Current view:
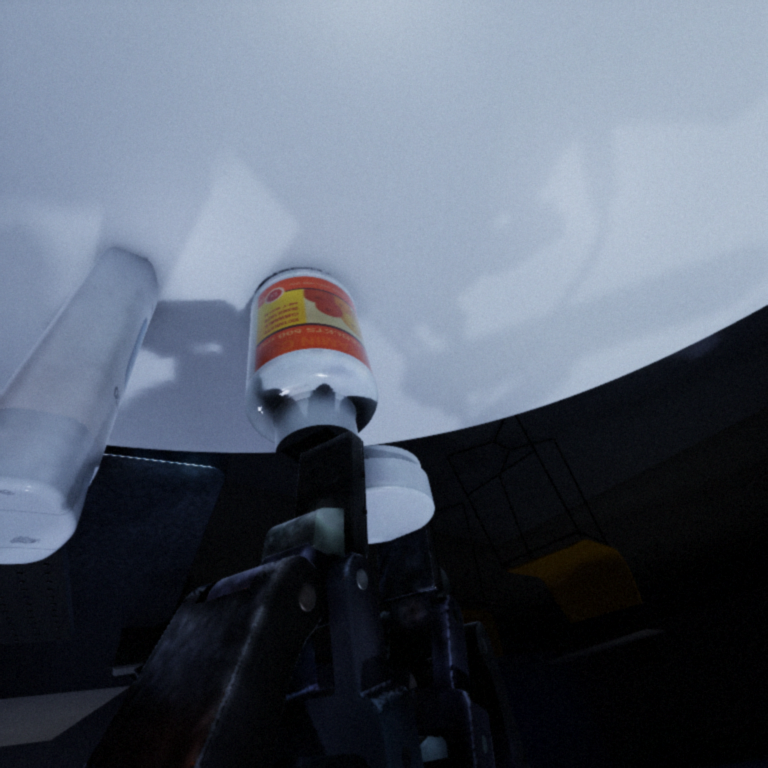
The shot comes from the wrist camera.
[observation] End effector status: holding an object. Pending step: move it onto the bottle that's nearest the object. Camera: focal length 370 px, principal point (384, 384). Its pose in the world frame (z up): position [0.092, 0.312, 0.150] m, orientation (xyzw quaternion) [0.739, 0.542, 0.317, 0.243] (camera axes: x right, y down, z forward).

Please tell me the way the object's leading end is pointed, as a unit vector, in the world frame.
[0.04, 0.07, -1.00]
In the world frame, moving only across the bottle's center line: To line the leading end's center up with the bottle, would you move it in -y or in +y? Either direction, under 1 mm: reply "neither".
-y
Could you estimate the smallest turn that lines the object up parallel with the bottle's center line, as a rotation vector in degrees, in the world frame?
[-4, 2, 0]
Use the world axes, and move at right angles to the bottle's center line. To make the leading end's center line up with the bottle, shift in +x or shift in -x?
-x
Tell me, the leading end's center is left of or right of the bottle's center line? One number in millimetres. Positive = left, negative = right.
-18
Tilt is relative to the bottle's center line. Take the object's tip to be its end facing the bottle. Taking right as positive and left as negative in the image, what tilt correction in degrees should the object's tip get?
-5°
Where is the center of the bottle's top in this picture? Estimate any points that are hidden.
(318, 451)
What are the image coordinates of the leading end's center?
(371, 475)
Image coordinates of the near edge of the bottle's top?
(312, 425)
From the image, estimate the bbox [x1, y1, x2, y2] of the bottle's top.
[275, 424, 359, 474]
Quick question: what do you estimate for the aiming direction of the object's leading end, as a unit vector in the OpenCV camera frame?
[-0.13, -0.70, 0.71]
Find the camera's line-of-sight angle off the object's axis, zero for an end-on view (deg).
58°
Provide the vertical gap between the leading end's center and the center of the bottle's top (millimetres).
15 mm
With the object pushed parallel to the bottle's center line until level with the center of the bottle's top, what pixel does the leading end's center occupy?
(364, 442)
